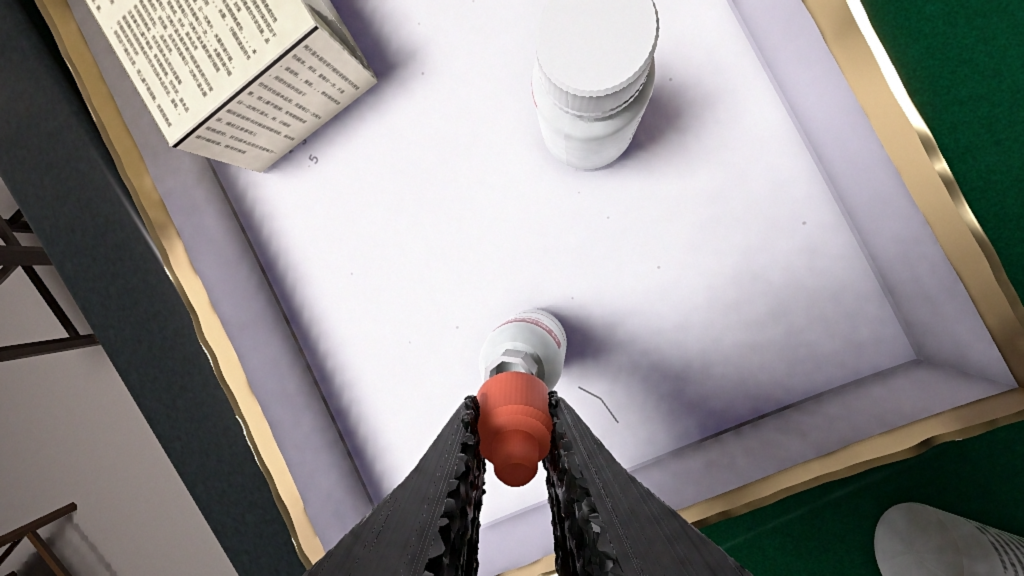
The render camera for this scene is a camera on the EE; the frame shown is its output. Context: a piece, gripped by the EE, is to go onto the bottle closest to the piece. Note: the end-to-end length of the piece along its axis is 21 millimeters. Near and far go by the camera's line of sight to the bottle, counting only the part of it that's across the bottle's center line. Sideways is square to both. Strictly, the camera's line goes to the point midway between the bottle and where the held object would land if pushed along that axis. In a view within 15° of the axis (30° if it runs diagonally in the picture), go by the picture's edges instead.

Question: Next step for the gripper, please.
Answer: Swing the piece's rear end 17° left and 14° to the near side, pivoting on its leading end. Move the piece 3.6 mm left and 0.9 mm to the near side. Then push it straight on.
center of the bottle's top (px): [508, 382]
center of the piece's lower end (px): [513, 402]
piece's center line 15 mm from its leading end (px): [515, 450]
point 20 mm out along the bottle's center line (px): [492, 409]
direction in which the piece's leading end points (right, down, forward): [-0.02, -0.40, 0.92]
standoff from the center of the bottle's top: 8.8 mm
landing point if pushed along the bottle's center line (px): [518, 391]
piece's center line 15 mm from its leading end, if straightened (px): [502, 428]
